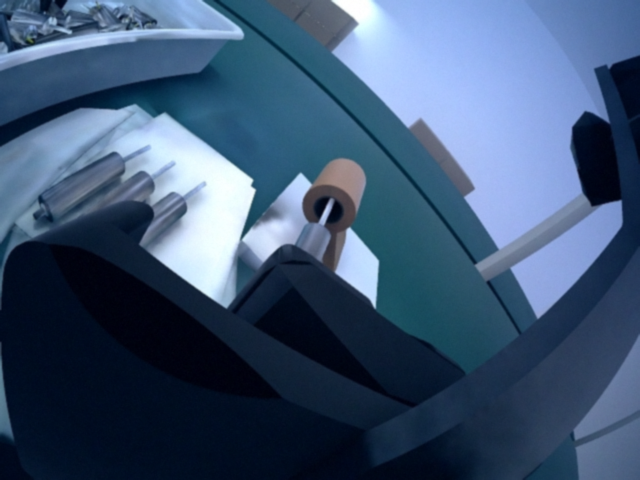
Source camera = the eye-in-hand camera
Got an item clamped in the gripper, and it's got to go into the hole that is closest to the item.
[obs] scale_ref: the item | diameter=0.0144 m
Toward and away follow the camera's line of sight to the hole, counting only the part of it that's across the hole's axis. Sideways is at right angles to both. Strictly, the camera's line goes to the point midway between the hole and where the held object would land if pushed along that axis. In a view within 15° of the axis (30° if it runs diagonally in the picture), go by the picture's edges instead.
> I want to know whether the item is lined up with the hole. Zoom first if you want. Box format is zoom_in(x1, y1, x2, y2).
zoom_in(280, 140, 410, 270)
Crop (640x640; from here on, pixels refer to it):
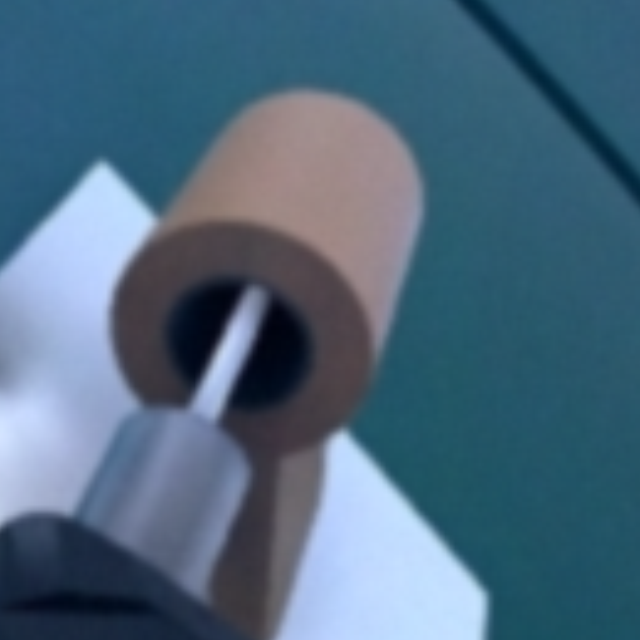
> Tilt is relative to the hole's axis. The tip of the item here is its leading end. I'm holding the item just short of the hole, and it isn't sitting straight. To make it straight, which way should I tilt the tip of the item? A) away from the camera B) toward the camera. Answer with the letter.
A
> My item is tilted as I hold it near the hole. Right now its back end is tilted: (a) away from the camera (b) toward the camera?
a
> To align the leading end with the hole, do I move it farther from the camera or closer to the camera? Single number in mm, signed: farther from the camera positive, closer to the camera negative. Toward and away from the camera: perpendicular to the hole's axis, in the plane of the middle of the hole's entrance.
7.9
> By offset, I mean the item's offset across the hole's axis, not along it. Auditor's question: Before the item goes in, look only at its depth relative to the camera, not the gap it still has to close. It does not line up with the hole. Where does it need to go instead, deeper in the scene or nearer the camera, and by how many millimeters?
Deeper in the scene, 7.9 mm
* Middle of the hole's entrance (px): x=238, y=345
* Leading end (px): x=258, y=294
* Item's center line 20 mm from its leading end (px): x=203, y=412
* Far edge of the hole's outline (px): x=213, y=395
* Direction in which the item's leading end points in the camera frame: [0.32, -0.72, 0.61]
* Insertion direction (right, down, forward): [0.26, -0.56, 0.79]
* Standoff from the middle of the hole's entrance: 0.7 mm
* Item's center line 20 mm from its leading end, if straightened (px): x=216, y=378
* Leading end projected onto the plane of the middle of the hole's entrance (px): x=260, y=291
